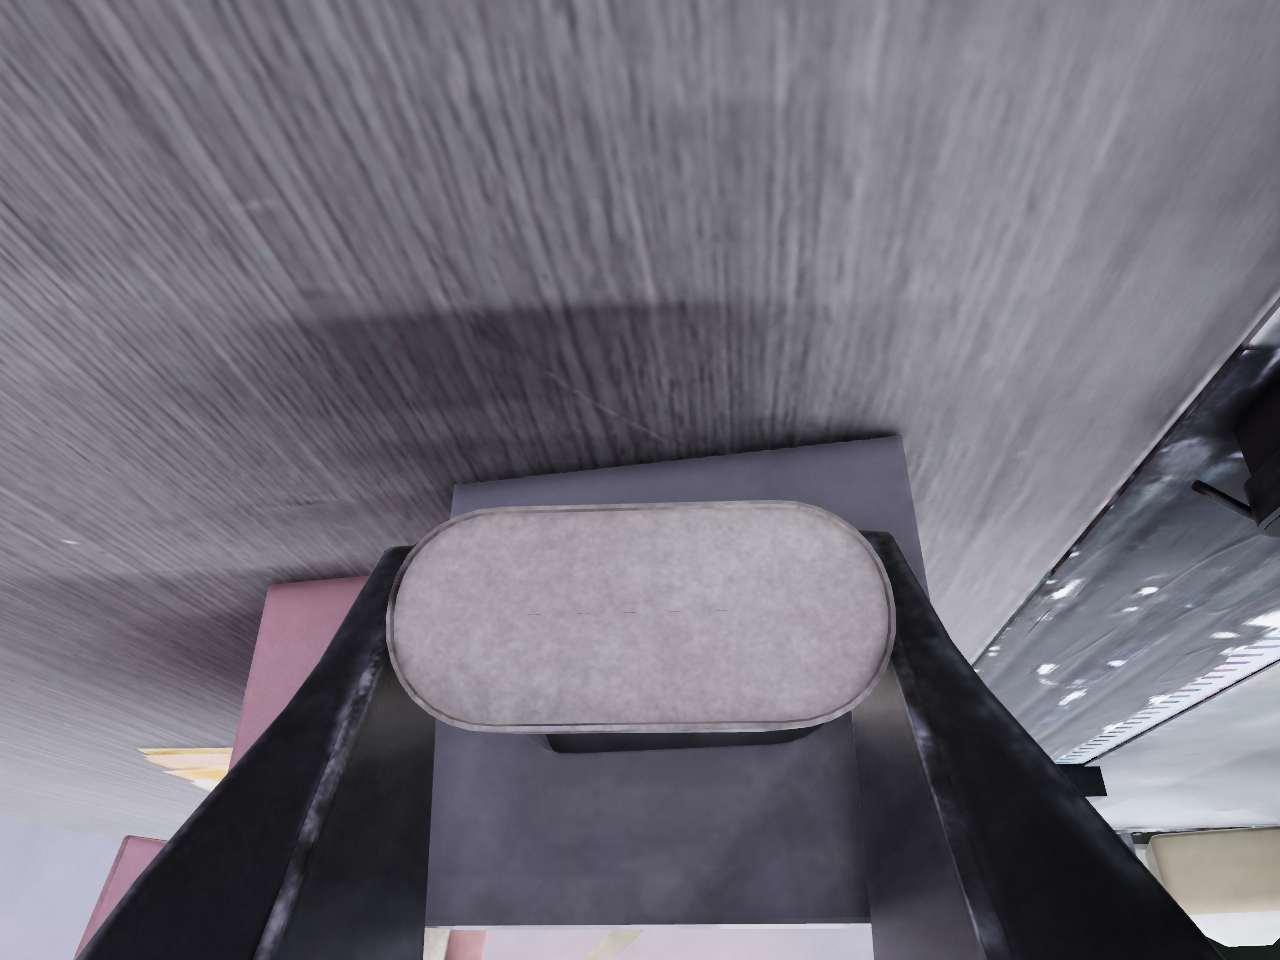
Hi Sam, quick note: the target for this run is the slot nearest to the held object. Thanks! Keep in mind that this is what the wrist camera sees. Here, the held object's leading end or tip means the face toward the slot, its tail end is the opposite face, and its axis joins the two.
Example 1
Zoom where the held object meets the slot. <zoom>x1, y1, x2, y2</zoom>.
<zoom>390, 230, 1110, 950</zoom>
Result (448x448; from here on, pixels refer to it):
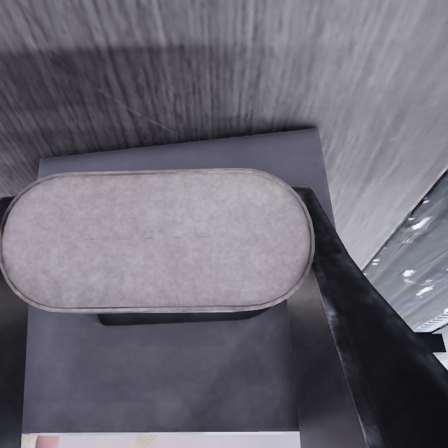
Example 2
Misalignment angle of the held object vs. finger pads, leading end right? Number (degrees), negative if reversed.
0.0
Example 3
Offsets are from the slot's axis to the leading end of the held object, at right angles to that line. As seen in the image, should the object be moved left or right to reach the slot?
Left
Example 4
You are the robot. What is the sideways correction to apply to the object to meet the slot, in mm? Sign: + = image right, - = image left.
-0.6 mm
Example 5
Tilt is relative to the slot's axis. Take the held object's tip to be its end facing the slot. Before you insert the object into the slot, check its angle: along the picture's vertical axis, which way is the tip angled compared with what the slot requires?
Up
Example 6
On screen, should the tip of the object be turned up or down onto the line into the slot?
down
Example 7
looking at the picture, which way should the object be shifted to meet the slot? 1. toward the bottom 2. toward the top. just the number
2
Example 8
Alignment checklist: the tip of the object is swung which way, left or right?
left
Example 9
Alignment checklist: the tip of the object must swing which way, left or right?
right
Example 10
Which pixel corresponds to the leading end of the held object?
(161, 257)
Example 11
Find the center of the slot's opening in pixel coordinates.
(174, 272)
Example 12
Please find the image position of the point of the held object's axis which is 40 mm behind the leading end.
(154, 239)
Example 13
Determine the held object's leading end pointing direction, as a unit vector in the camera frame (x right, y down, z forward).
[0.05, 0.29, 0.96]
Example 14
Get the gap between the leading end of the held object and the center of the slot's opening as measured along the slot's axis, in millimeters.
24.1 mm
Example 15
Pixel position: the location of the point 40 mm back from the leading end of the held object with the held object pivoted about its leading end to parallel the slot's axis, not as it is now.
(127, 205)
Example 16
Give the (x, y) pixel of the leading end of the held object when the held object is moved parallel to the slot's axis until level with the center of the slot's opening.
(176, 279)
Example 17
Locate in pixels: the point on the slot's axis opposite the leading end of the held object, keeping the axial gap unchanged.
(159, 249)
